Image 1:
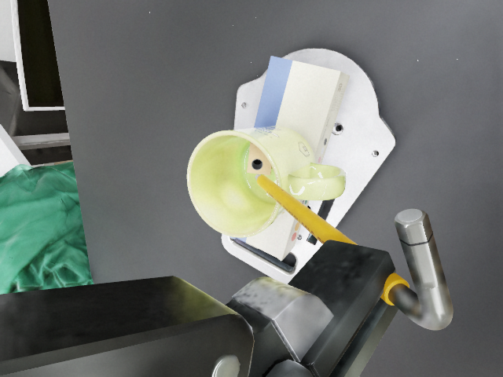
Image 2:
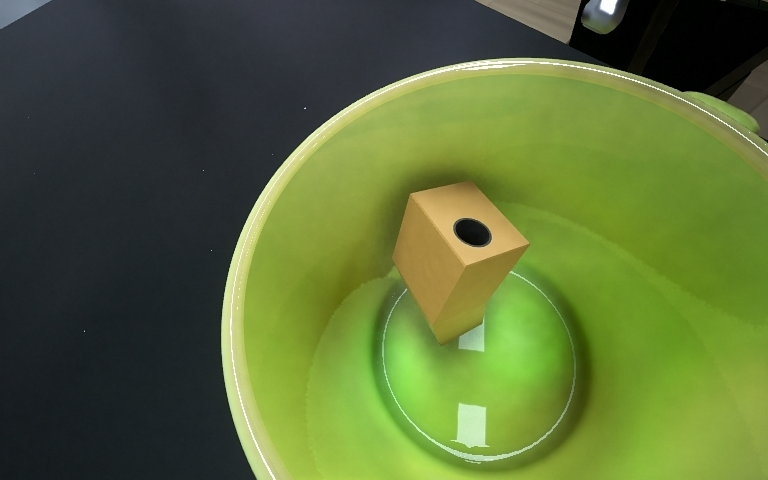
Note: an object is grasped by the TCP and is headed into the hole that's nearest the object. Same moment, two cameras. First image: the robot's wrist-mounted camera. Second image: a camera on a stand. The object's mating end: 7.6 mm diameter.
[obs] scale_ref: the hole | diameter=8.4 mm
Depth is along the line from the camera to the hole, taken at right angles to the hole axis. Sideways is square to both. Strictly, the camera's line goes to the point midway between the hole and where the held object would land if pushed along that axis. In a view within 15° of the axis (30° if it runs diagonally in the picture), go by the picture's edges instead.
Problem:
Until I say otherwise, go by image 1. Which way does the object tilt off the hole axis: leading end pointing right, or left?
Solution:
left
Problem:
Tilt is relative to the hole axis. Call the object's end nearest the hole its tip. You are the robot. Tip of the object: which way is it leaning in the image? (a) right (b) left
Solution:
b
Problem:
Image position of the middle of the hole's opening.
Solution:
[257, 164]
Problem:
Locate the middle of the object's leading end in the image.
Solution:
[257, 177]
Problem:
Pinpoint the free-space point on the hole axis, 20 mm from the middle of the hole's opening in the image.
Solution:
[256, 169]
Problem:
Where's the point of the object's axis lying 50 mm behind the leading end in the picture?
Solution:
[281, 196]
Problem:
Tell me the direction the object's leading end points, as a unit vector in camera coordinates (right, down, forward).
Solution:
[-0.23, -0.24, 0.94]
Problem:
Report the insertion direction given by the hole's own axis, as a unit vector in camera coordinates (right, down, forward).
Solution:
[0.03, -0.25, 0.97]
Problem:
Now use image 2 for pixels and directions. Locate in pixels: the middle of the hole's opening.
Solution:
[472, 232]
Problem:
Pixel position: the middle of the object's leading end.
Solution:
[592, 29]
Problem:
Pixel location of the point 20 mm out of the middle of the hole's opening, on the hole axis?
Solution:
[508, 163]
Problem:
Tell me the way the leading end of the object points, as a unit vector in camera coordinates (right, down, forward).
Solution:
[-0.37, 0.71, 0.60]
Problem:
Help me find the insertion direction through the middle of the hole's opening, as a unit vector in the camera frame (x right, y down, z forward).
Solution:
[-0.15, 0.65, 0.74]
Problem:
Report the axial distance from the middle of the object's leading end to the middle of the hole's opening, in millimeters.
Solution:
43.7 mm
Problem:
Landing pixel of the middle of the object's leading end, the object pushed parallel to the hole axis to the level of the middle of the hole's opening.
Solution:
[479, 233]
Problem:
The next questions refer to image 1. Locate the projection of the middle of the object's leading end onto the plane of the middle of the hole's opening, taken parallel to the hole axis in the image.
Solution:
[258, 165]
